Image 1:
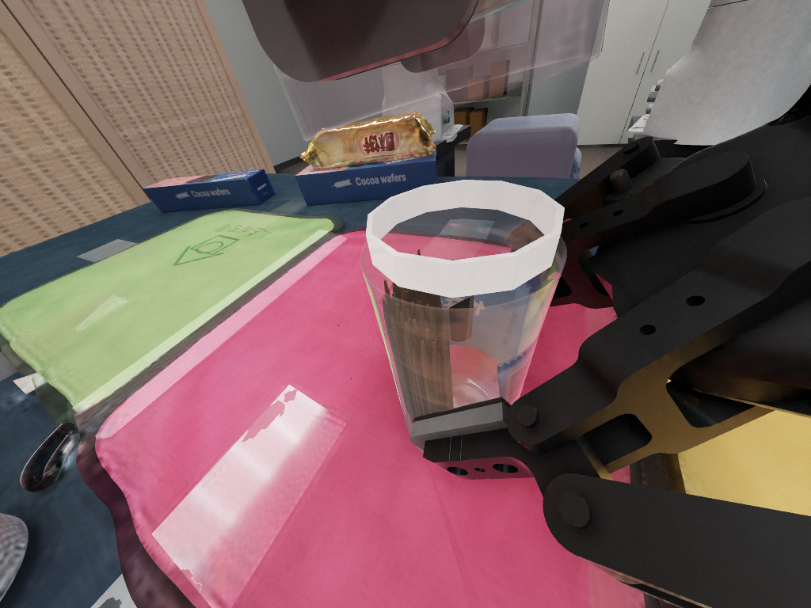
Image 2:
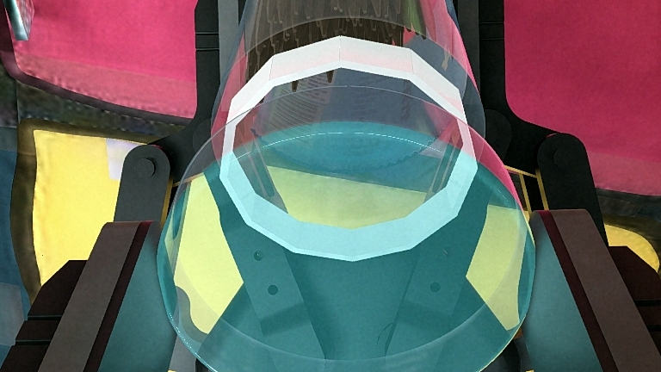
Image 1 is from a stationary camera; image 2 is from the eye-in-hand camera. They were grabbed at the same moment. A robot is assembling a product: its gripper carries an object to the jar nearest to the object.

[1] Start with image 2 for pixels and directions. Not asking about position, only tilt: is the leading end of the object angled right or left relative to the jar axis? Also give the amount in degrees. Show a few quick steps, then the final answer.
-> Leading end at (345, 241)
10 mm back along its center line: (345, 284)
If it were straight, that would be at (344, 290)
The difference has a component of 0.7 px right
At about 6.82 px/mm, that's 0.7 / 6.82 = 0.1 mm
Its rear end leans asin(0.1 / 10) = 1° that way, so its leading end points left
Answer: 1 deg left

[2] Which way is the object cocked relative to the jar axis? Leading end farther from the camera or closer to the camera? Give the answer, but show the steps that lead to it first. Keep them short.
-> If it were straight, the object would be seen about 45° from end-on
It's seen about 38° from end-on
Its rear end leans 45 - 38 = 7° closer to the camera, so its leading end points farther from the camera
Answer: Farther

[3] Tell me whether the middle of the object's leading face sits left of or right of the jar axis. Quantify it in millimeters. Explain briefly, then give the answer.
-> Leading end at (345, 241), jar at (347, 173)
Gap along the axis ≈ 22.8 mm
Pushed straight on, it lands at (345, 153)
Its miss has a component of 1.4 px left
Scale that way ≈ 5.39 px/mm
Offset = 1.4 / 5.39 = 0.3 mm
Answer: 0.3 mm left

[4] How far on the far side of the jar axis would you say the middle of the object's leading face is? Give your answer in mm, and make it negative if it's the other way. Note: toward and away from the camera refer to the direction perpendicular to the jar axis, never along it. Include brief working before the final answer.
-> Image 2: leading end at (345, 241), jar at (347, 173)
Image 1: leading end at (435, 101), jar at (458, 210)
Let g be the gap along the axis, d the offset away from image 2's camera, and s the offset to the right in image 2
s ≈ -0.3 mm
In image 2 it looks 10.8 mm out along the axis: 0.63 g + 0.77 d = 10.8
In image 1 it looks 21.1 mm out along the axis: 0.92 g - 0.04 d + 0.38 s = 21.1
Solving: g = 22.9 mm, d = -4.7 mm
Answer: -4.7
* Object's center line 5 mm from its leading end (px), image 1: (430, 69)
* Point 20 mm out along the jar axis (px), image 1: (459, 115)
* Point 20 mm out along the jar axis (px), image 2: (346, 250)
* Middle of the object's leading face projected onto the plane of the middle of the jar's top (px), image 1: (439, 211)

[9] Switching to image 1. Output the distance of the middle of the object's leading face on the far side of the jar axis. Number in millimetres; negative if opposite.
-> 0.4

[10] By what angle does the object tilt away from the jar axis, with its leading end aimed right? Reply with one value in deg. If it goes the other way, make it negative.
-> 7

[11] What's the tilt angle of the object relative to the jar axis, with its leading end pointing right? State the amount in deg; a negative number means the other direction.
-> 7
